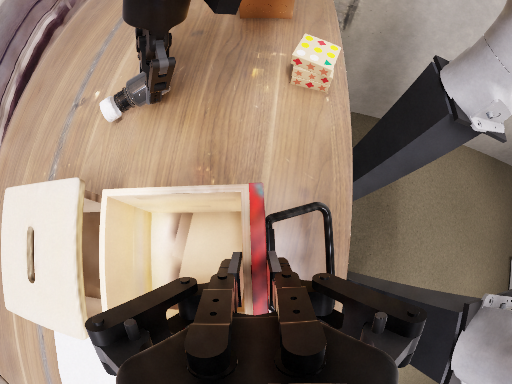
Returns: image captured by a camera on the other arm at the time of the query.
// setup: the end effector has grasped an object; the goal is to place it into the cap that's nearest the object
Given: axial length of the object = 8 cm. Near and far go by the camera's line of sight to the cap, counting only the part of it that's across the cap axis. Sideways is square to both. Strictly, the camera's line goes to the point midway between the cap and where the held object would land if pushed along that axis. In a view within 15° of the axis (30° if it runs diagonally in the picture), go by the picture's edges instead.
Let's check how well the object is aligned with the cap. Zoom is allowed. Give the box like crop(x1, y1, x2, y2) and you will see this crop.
crop(70, 50, 170, 150)
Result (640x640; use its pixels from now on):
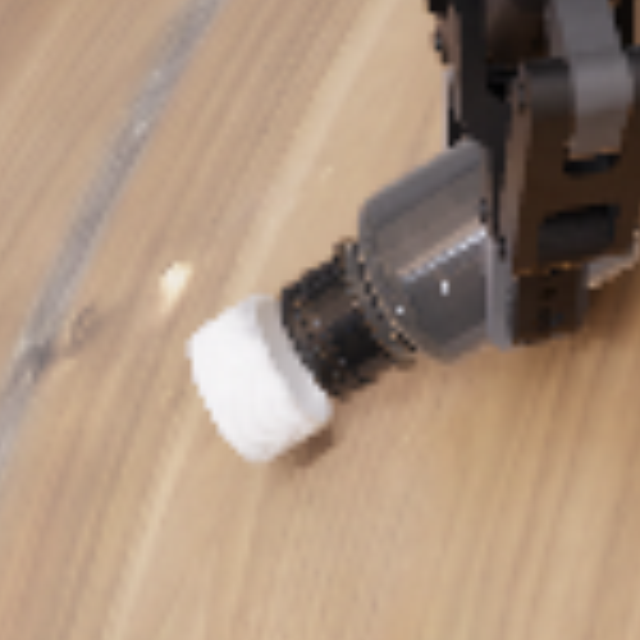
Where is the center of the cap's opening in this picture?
(292, 358)
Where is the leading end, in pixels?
(313, 344)
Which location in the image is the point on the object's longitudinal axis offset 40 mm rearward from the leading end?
(454, 255)
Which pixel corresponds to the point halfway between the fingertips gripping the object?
(511, 242)
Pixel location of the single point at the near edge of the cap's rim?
(275, 369)
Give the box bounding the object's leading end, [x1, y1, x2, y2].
[275, 287, 350, 403]
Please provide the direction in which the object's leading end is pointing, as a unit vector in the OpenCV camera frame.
[-0.89, 0.45, -0.03]
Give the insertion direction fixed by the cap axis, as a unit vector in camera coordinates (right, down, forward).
[-0.89, 0.45, -0.10]
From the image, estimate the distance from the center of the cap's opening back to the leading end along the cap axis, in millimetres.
5.5 mm
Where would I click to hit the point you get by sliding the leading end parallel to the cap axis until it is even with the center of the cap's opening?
(294, 356)
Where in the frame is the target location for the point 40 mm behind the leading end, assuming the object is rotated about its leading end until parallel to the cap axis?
(459, 260)
